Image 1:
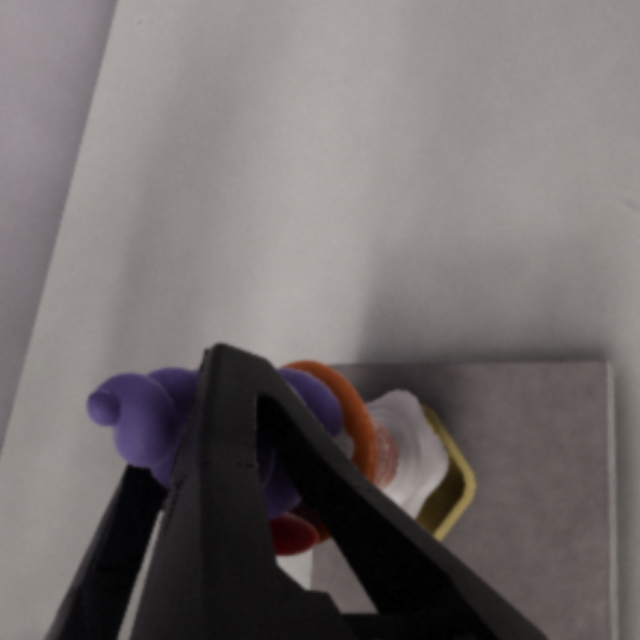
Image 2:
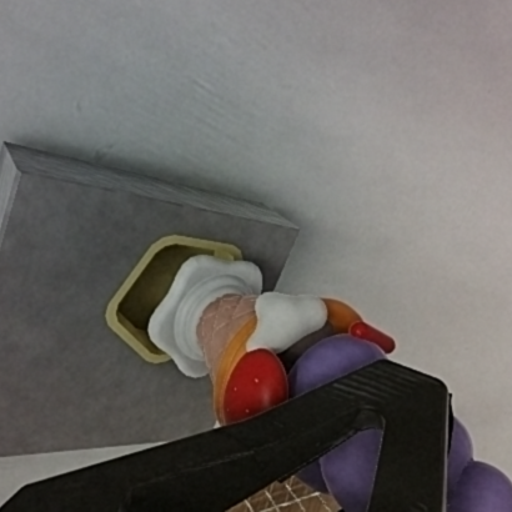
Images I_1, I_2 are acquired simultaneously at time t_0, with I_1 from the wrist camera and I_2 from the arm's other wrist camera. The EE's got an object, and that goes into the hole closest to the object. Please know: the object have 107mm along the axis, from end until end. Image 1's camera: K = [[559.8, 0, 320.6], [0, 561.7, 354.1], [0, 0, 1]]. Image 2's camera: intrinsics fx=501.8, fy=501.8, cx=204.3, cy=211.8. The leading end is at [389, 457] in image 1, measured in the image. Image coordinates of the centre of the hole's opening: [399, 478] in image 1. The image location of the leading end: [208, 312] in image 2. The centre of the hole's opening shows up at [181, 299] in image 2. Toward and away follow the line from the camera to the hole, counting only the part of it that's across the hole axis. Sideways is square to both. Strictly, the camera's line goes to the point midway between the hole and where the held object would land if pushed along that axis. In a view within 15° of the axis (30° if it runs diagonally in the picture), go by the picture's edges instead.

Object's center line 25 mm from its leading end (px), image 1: [341, 456]

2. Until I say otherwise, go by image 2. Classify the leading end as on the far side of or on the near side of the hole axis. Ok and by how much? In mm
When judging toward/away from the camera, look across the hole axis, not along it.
Far side, 5 mm

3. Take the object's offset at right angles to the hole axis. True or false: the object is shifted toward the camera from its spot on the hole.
False
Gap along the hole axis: 8 mm
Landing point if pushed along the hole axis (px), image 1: [399, 457]

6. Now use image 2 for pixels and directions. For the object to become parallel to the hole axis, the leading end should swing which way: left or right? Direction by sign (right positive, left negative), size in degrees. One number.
+8

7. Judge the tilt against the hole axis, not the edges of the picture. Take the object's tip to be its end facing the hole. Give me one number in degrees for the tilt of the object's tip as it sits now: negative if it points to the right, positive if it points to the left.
+8°
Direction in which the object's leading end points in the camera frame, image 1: [0.66, 0.15, 0.74]

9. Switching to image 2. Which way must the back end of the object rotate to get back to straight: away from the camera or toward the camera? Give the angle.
Away from the camera, 6°
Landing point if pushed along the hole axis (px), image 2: [198, 300]
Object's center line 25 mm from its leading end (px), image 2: [253, 345]
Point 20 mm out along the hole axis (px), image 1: [373, 480]
